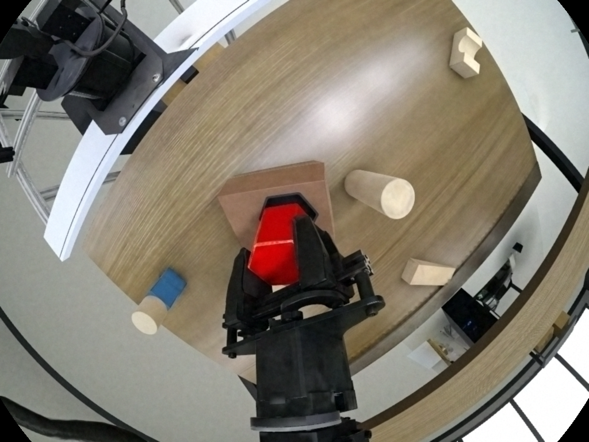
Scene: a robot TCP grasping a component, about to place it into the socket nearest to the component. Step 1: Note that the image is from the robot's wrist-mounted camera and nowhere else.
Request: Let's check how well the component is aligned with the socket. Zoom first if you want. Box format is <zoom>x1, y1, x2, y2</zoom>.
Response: <zoom>200, 120, 340, 260</zoom>
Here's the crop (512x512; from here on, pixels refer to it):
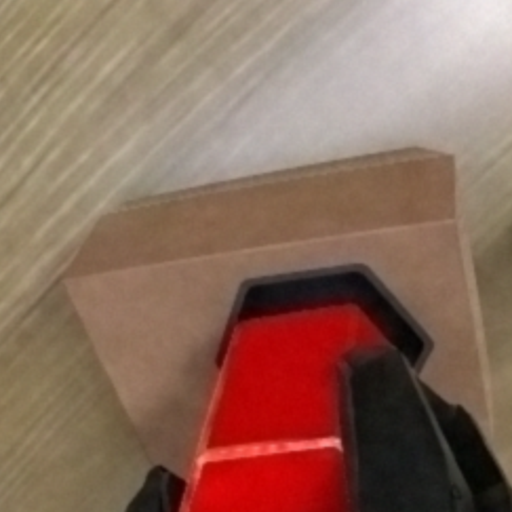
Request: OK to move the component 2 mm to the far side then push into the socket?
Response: Not yet. Swing the component's rear end 4.9° to the far side, pivoting on its leading end. Then make that move, and guide it straight in.
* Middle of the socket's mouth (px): [322, 353]
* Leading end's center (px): [315, 389]
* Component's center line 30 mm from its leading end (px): [298, 492]
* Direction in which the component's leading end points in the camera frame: [0.07, -0.57, 0.82]
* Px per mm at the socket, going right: 4.7
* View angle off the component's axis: 36.9°
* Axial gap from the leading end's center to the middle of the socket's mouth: 14 mm
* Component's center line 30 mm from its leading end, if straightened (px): [294, 501]
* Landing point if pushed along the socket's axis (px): [323, 345]
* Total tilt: 4.9°
